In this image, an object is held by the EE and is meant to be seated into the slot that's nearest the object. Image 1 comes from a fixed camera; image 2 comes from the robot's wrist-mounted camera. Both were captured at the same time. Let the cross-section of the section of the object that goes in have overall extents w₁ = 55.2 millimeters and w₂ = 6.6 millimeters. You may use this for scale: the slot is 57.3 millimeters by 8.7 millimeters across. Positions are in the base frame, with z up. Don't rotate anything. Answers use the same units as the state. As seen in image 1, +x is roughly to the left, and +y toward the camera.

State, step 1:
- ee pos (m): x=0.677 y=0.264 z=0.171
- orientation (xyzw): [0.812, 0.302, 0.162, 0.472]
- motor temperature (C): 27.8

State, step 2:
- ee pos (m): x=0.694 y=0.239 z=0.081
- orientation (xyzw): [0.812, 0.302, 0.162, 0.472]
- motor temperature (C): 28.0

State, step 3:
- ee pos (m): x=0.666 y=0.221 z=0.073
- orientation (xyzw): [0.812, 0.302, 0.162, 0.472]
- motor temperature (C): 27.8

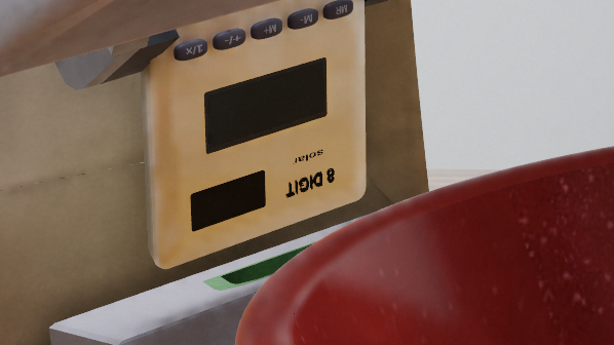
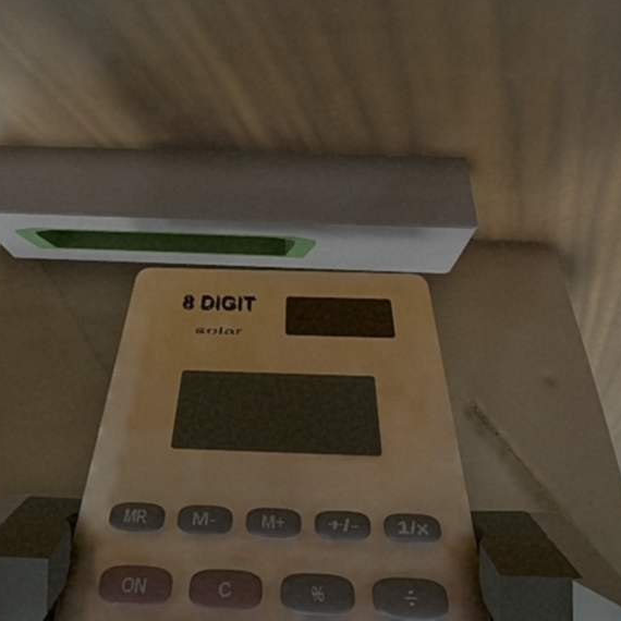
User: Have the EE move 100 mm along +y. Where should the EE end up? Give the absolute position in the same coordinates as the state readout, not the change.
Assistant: x=0.666 y=0.321 z=0.073

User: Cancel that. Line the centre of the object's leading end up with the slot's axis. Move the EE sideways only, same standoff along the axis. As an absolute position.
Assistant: x=0.652 y=0.197 z=0.073

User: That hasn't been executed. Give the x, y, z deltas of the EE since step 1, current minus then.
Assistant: x=-0.011 y=-0.043 z=-0.098
